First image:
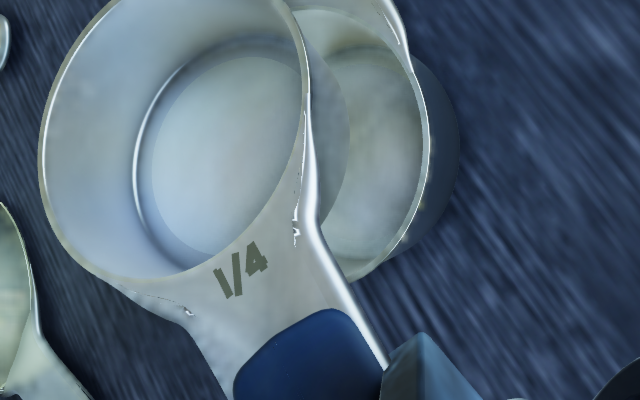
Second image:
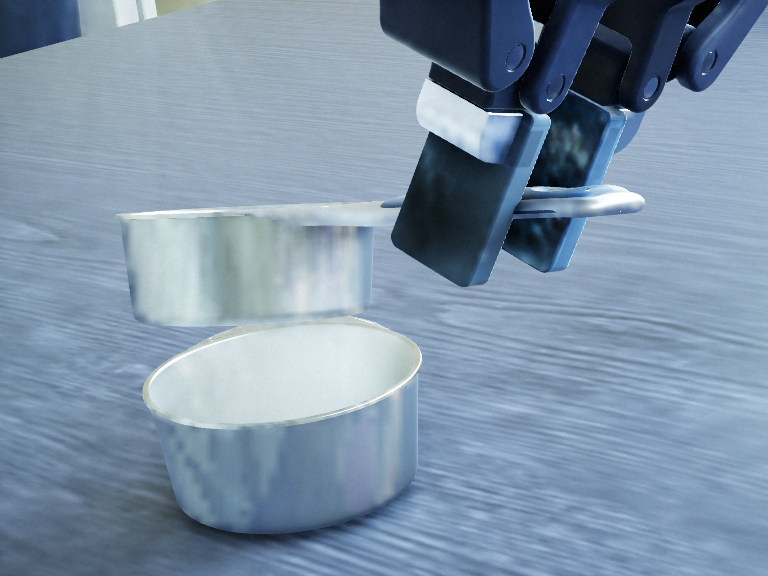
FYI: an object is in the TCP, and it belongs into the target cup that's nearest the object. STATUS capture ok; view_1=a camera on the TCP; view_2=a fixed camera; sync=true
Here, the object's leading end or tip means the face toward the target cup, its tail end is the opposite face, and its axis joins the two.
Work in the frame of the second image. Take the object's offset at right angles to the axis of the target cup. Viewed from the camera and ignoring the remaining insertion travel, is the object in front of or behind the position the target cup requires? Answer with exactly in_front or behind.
in_front
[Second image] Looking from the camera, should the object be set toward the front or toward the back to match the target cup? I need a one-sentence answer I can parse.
It should be set toward the back.
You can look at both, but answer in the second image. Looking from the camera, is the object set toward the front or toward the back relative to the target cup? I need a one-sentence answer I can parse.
It is set toward the front.
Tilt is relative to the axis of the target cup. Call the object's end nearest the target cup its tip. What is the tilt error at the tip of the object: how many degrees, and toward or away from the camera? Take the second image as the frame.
14° toward the camera
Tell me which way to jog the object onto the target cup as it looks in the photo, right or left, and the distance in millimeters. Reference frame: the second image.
Right, 5.0 millimeters
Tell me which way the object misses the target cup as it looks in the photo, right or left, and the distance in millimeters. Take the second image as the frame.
Left, 5.0 millimeters
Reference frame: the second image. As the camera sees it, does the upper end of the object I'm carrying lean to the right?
Yes
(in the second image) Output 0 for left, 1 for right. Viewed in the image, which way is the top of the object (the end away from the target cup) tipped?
1
